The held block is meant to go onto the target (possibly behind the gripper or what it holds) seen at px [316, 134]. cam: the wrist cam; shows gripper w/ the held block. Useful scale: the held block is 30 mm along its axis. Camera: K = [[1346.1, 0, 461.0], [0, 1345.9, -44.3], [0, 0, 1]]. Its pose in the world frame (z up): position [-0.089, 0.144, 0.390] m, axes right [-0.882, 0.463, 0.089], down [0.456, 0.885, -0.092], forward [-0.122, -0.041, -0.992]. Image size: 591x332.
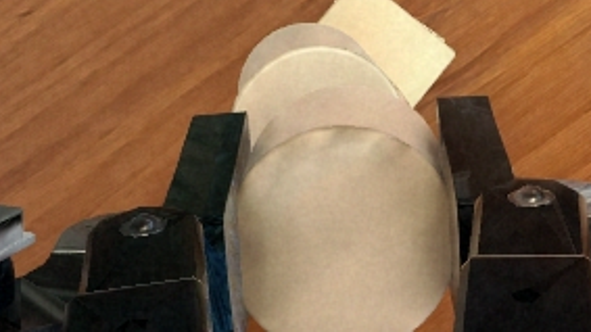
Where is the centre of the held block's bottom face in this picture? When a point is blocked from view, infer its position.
[346, 183]

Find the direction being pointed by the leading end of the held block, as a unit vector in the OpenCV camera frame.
[-0.08, -0.07, 0.99]

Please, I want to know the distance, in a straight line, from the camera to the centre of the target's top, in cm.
21.8 cm

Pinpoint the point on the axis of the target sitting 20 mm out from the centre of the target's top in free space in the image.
[314, 139]

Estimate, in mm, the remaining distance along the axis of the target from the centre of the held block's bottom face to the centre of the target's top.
Can't tell exactly from nearly end-on: roughly 10 to 33 mm. A look from the side would help.

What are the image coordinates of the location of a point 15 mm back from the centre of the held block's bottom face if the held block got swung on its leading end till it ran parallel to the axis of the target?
[347, 191]

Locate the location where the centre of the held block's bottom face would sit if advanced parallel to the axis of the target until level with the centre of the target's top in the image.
[346, 172]

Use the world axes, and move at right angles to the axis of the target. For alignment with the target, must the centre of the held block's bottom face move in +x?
Yes

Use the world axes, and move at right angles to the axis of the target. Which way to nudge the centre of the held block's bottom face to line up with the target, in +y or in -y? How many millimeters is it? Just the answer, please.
7.7 mm -y

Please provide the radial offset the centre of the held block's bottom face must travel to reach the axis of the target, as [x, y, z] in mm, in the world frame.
[1.3, -7.7, 0.0]

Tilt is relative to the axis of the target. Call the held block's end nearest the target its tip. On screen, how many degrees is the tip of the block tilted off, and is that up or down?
9°, up

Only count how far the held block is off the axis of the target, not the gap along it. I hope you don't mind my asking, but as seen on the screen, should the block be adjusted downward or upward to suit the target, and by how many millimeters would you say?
Upward, 6.2 mm

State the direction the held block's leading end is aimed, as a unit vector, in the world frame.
[-0.09, -0.14, -0.99]

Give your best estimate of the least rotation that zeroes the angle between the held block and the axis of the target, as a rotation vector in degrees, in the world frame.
[8, -5, 0]
